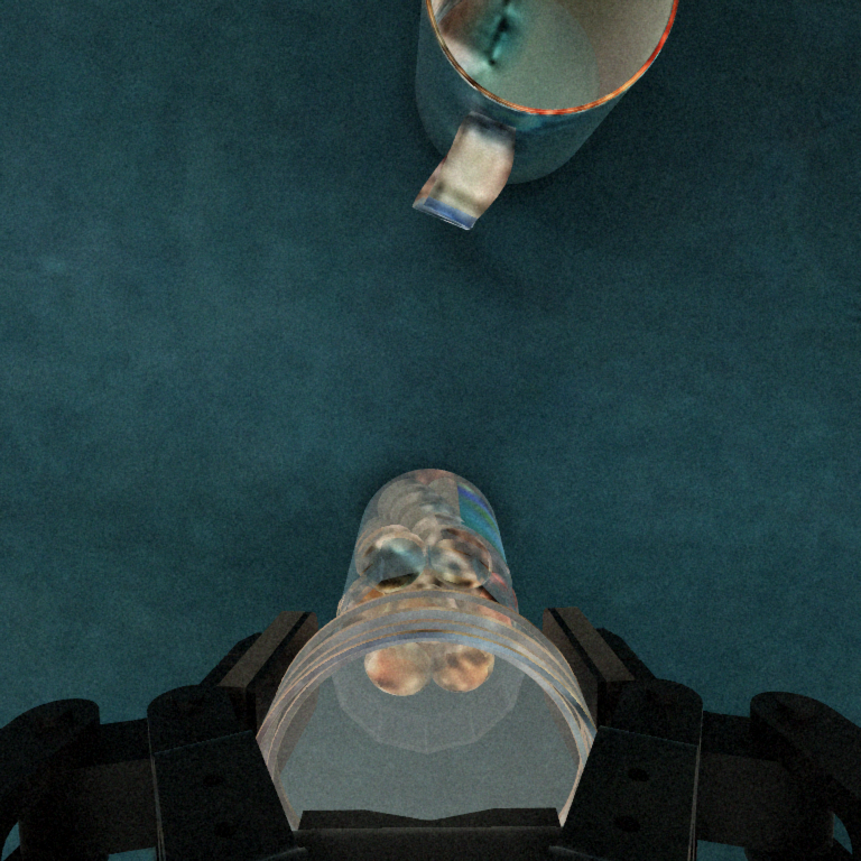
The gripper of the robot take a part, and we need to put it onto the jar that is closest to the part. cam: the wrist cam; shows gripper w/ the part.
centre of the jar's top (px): (428, 660)
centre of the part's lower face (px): (429, 742)
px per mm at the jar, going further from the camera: 3.9
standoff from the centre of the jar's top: 48.4 mm
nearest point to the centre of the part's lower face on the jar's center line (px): (435, 790)
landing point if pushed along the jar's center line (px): (423, 625)
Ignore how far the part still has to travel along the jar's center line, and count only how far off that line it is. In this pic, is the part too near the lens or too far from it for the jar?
Too near
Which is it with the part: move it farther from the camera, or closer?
Move it farther from the camera, 8.9 mm.
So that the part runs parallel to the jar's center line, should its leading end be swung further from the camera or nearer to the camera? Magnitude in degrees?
1.8 degrees nearer
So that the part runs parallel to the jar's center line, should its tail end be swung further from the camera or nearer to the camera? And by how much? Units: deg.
1.8 degrees further
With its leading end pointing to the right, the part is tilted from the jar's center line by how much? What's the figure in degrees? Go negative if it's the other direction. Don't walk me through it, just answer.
0.4
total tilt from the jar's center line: 1.8 degrees
